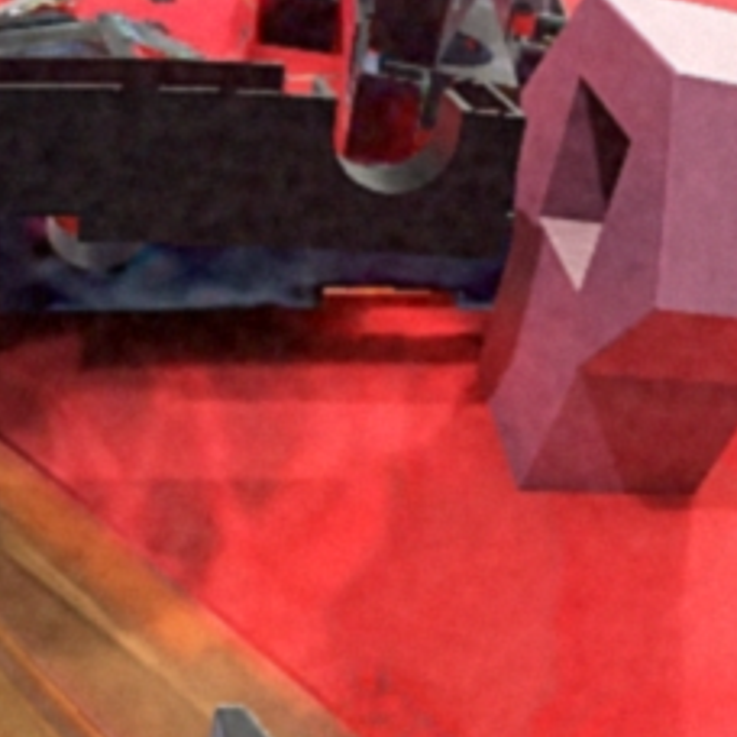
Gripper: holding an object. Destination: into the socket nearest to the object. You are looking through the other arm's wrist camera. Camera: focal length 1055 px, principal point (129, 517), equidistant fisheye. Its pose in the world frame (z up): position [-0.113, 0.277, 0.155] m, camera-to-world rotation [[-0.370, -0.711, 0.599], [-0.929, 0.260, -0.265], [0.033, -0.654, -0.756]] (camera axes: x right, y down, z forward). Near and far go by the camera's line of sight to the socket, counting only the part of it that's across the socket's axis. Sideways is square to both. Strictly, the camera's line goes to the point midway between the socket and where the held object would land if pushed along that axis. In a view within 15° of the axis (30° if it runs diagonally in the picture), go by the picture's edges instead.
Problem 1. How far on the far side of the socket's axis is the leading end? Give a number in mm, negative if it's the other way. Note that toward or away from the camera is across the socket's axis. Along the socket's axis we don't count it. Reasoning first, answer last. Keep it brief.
Leading end at (493, 169), socket at (580, 182)
Gap along the axis ≈ 14.3 mm
Pushed straight in, it lands at (560, 176)
Its miss has a component of 20.1 px further from the camera
Scale that way ≈ 2.18 px/mm
Offset = 20.1 / 2.18 = 9.2 mm
Answer: 9.2
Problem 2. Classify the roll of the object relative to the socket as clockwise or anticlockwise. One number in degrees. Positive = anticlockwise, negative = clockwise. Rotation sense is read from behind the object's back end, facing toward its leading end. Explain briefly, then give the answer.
Across its leading end, its midline runs from (479, 236) to (507, 98)
Matched to the socket, that would run from (476, 230) to (511, 103)
So it's rolled about 9° anticlockwise
Answer: 9
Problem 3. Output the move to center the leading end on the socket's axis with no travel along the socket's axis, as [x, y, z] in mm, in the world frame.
[-7.8, 3.0, 4.0]
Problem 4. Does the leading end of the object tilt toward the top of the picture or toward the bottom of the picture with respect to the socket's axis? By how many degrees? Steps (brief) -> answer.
Leading end at (493, 169)
50 mm back along its center line: (235, 150)
If it were straight, that would be at (234, 150)
The difference has a component of 0.5 px toward the bottom of the picture
At about 5.41 px/mm, that's 0.5 / 5.41 = 0.1 mm
Its back end leans asin(0.1 / 50) = 0° that way
Answer: 0 degrees
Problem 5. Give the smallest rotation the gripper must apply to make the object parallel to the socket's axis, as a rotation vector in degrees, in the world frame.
[0, 0, -1]
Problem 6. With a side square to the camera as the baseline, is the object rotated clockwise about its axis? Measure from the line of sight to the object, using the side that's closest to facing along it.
Yes
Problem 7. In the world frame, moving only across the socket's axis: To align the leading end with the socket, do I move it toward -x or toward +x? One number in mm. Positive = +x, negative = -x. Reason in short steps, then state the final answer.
Move toward the bottom of the picture ≈ 0.5 mm, along [-0.45, 0.17, -0.87]
Move further from the camera ≈ -9.3 mm, along [0.82, -0.31, -0.49]
x: 0.5 × -0.45 + -9.3 × 0.82 = -7.9 mm
Answer: -7.9
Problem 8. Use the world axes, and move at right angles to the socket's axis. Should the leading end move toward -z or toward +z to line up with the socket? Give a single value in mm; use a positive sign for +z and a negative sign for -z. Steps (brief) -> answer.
Move toward the bottom of the picture ≈ 0.5 mm, along [-0.45, 0.17, -0.87]
Move further from the camera ≈ -9.3 mm, along [0.82, -0.31, -0.49]
z: 0.5 × -0.87 + -9.3 × -0.49 = 4.1 mm
Answer: 4.1
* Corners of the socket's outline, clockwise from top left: (580, 74), (631, 140), (578, 292), (538, 217)
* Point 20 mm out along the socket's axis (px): (482, 171)
